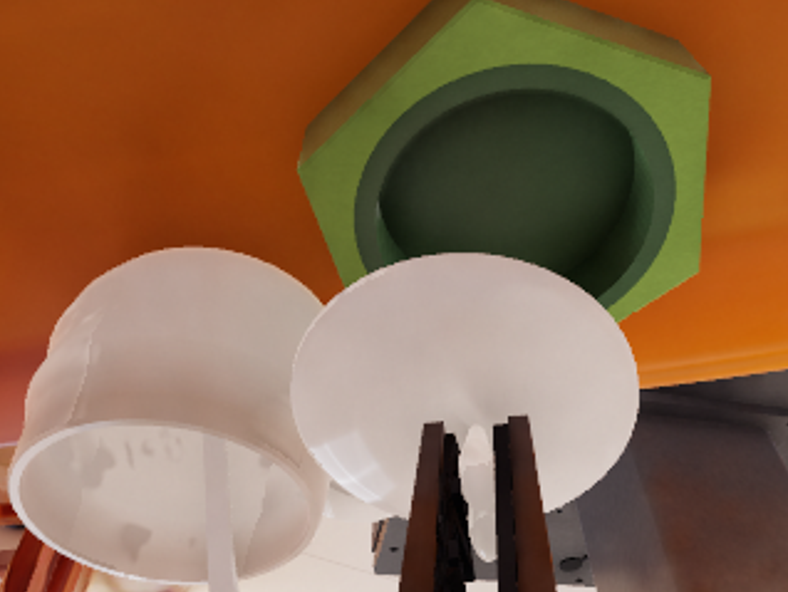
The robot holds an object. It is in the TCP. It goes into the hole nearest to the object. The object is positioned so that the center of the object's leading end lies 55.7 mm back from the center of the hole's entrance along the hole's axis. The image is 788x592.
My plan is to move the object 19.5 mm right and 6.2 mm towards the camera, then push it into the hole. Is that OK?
No. Swing the object's back end 4° right and 9° away from the camera, pivoting on its leading end. Then make that move, and guide it straight in.

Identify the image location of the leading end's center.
(463, 403)

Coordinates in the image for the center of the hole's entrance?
(514, 226)

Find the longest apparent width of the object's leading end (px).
345 px

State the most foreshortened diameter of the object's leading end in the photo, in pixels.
266 px

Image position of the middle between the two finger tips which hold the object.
(481, 455)

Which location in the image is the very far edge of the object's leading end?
(486, 517)

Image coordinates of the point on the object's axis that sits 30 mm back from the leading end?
(461, 508)

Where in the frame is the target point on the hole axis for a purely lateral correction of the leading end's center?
(549, 369)

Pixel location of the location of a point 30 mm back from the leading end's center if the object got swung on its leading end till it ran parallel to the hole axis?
(475, 522)

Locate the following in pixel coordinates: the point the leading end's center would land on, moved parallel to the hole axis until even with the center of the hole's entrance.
(448, 256)
